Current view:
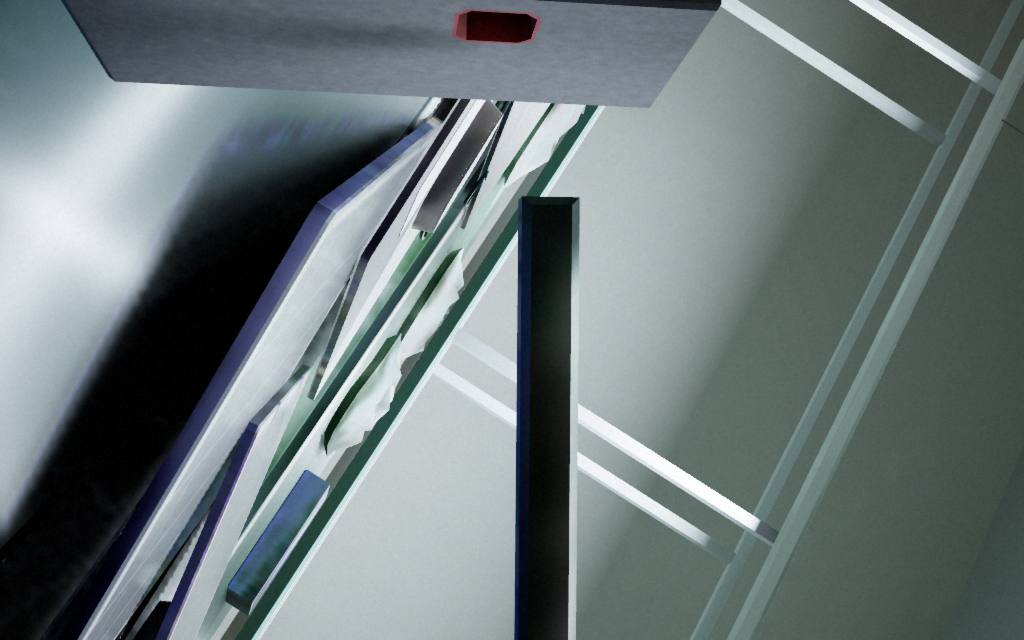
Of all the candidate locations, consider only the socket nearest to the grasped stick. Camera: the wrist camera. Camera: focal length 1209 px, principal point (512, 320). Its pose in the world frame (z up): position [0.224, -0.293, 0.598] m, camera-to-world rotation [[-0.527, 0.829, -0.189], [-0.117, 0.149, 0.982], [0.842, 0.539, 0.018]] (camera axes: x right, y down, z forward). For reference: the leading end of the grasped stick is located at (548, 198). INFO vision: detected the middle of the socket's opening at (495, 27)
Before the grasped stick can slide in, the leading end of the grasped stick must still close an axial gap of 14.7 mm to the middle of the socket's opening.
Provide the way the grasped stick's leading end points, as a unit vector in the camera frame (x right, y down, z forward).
[0.01, -1.00, 0.00]

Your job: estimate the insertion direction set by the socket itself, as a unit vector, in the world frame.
[-0.85, 0.00, -0.52]

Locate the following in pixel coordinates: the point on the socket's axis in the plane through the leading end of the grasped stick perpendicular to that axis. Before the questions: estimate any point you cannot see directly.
(493, 186)

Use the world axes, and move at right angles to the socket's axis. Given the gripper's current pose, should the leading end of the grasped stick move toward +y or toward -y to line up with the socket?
-y

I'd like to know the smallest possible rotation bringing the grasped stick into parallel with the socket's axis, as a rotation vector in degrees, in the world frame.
[4, 1, -7]

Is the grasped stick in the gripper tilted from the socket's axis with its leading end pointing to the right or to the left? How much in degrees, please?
0°

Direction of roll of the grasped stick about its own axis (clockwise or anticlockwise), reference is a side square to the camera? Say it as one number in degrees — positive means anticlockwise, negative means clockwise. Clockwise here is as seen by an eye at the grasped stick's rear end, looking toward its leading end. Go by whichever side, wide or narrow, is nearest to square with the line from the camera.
-7

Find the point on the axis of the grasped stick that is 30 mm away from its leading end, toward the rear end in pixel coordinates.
(545, 528)

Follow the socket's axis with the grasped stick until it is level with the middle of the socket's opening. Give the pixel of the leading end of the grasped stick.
(550, 44)

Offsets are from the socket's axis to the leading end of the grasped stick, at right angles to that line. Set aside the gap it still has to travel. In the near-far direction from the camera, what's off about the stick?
It's too far from the camera.

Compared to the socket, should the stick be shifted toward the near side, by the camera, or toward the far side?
Toward the near side, 4.0 mm.

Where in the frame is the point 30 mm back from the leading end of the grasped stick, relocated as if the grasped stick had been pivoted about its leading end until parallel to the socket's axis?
(545, 533)

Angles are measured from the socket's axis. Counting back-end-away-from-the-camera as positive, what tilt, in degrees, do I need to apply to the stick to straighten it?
-9 degrees

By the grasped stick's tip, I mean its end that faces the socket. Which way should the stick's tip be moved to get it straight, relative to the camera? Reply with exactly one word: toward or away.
away

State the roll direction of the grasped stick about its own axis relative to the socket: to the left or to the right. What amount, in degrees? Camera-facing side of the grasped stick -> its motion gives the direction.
Left, 1°

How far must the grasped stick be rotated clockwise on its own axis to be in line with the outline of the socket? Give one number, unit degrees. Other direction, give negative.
1

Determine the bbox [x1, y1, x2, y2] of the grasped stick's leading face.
[517, 195, 581, 201]

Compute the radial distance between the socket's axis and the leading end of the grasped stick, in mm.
6.4 mm
